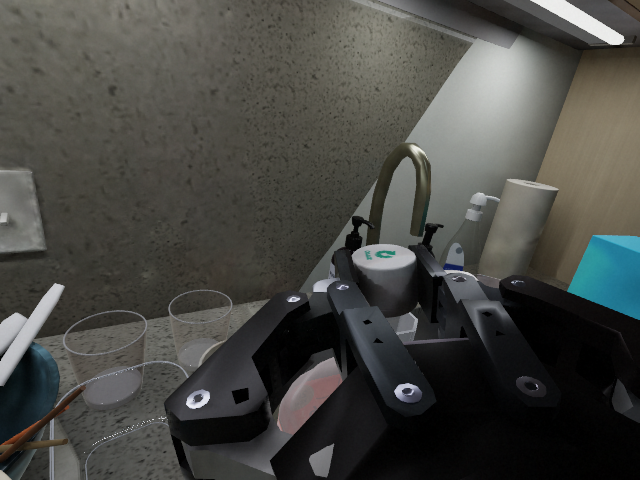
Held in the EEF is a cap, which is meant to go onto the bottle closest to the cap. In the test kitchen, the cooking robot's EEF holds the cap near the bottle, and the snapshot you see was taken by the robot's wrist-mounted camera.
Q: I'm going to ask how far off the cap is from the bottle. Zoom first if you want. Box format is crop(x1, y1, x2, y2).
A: crop(300, 210, 440, 350)
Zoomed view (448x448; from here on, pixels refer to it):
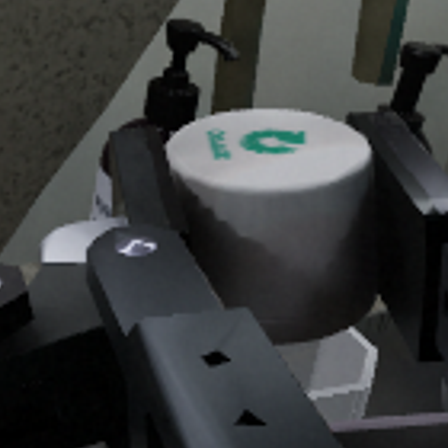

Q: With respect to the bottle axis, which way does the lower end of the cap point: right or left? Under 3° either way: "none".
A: Right

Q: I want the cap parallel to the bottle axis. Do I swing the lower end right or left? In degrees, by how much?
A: Left, 10.5°

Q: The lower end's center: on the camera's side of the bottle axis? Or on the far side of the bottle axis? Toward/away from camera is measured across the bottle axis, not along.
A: Far side

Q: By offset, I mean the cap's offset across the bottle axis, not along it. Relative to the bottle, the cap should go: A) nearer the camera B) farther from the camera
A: A
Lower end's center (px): (266, 284)
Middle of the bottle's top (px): (290, 342)
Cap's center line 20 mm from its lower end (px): (267, 165)
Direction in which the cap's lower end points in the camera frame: [0.06, 0.93, 0.36]
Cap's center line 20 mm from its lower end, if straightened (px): (293, 166)
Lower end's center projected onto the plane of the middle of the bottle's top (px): (257, 322)
